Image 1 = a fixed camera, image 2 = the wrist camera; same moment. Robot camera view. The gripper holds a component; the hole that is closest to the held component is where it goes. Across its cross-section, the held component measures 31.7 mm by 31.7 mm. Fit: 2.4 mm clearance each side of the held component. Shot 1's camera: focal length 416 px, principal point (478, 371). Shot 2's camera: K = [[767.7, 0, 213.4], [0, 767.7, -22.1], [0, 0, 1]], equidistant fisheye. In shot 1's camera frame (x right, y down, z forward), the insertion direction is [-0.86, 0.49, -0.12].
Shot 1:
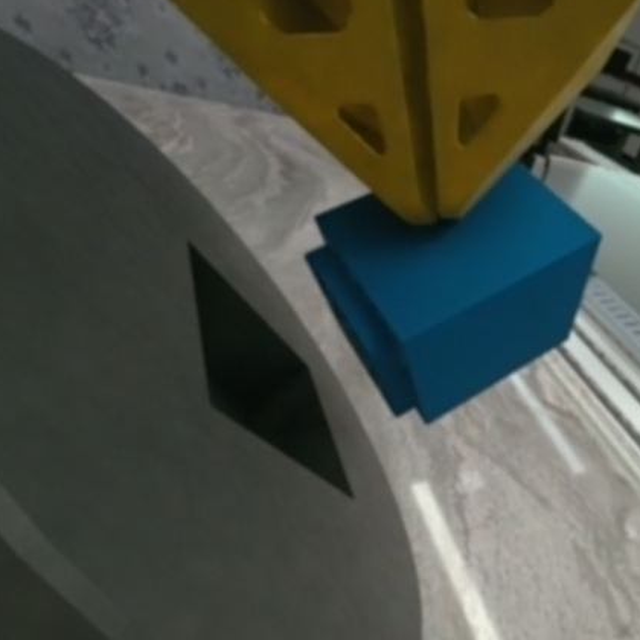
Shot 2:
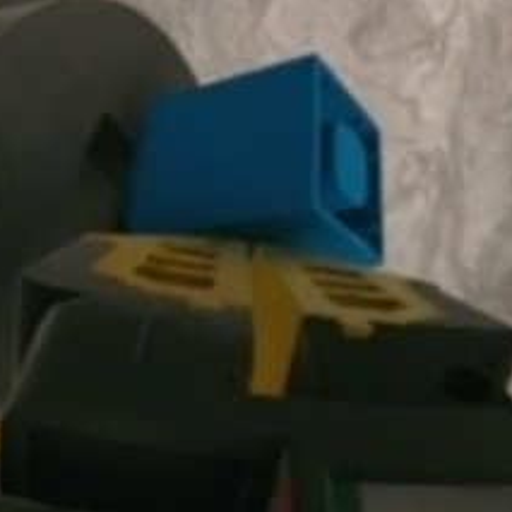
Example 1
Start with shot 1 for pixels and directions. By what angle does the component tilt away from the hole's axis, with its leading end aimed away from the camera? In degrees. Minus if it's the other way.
-9
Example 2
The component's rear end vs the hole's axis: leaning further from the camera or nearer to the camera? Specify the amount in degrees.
9 degrees further
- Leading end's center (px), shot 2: (167, 200)
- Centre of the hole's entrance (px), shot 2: (118, 222)
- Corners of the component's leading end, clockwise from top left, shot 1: (298, 246), (367, 355), (398, 424), (342, 334)
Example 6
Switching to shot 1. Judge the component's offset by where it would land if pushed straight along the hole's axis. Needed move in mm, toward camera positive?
5.0 mm
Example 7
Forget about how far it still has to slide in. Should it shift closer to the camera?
Yes
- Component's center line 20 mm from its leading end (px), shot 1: (443, 295)
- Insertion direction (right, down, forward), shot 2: [-0.86, 0.15, 0.48]
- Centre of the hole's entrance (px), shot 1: (276, 378)
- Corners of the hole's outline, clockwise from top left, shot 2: (104, 108), (179, 199), (133, 329), (41, 249)
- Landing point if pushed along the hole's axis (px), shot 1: (286, 378)
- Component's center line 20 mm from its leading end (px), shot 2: (248, 184)
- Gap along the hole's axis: 13.5 mm
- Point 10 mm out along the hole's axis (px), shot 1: (329, 350)
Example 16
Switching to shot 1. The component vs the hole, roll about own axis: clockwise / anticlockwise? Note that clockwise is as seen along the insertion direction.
Anticlockwise
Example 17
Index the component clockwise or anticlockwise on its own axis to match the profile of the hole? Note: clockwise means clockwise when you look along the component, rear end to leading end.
Clockwise
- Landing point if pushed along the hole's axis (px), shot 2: (117, 199)
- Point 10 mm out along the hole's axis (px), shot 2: (155, 223)
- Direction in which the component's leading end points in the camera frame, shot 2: [-0.84, 0.30, 0.45]
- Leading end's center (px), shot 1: (352, 342)
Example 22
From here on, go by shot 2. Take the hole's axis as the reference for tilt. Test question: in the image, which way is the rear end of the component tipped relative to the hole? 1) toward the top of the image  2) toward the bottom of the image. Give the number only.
1
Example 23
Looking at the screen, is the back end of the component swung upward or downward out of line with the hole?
upward
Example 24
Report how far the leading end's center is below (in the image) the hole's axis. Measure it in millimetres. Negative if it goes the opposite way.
-5.0
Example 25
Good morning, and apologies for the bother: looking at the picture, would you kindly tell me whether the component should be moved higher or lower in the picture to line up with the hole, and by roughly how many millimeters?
Lower, by 5.0 mm
